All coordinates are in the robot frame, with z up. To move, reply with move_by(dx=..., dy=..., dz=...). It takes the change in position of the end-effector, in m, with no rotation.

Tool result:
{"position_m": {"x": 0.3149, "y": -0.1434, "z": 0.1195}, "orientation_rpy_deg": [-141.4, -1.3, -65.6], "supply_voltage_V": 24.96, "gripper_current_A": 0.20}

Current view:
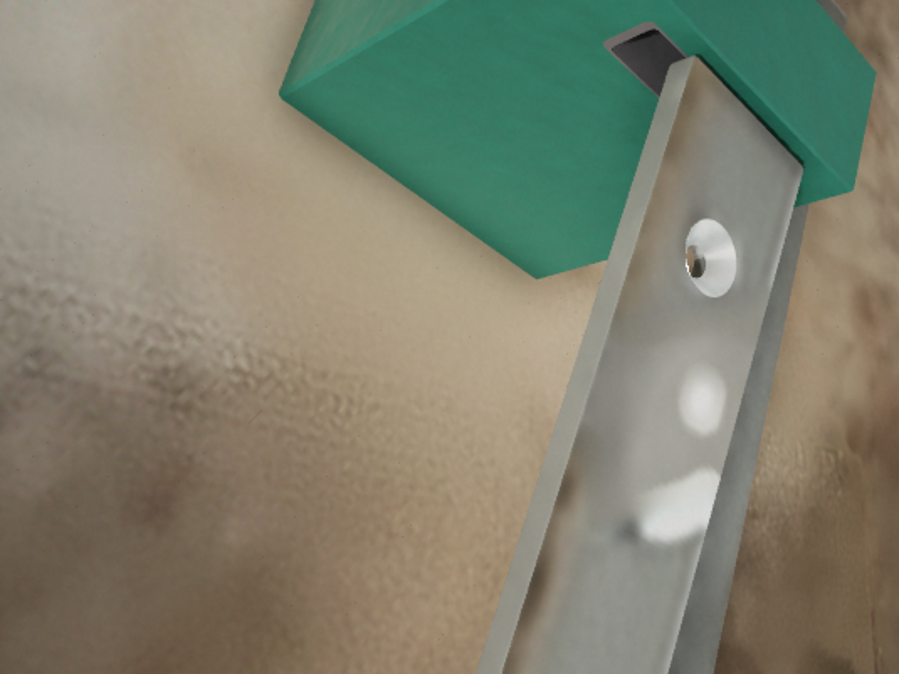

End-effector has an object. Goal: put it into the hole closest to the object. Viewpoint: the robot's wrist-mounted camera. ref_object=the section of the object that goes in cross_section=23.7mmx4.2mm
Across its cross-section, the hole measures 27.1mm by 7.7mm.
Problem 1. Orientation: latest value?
[-141.4, -1.3, -65.6]
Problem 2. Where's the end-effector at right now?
{"x": 0.3149, "y": -0.1434, "z": 0.1195}
